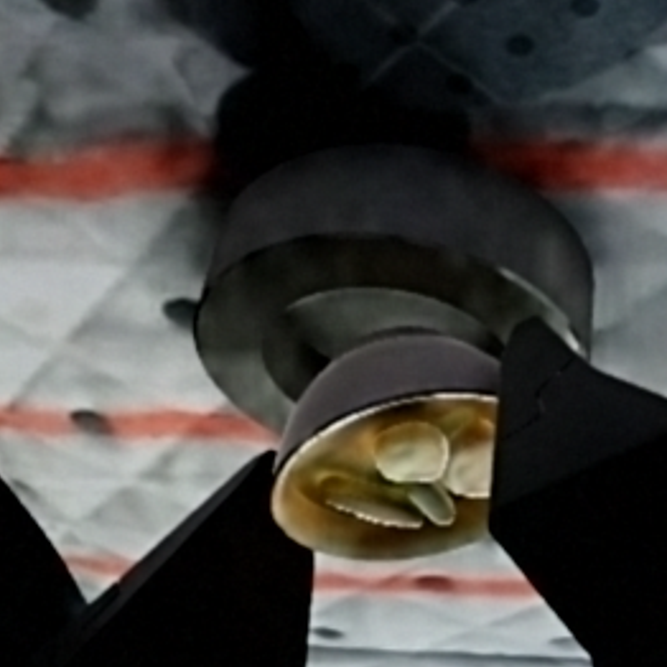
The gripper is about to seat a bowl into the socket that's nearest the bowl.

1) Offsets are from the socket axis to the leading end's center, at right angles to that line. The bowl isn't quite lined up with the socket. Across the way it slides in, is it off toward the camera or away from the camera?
toward
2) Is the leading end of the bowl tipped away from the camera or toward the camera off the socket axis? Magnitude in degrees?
Away, 5°
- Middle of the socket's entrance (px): (388, 370)
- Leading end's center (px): (394, 372)
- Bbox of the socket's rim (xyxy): [261, 287, 516, 440]
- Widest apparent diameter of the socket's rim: 258 px
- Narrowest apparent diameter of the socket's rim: 148 px
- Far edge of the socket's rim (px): (376, 436)
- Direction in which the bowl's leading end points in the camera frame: [-0.22, -0.79, 0.58]
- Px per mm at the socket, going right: 6.4
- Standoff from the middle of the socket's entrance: 4.6 mm
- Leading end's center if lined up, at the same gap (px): (383, 394)
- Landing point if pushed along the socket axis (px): (399, 348)
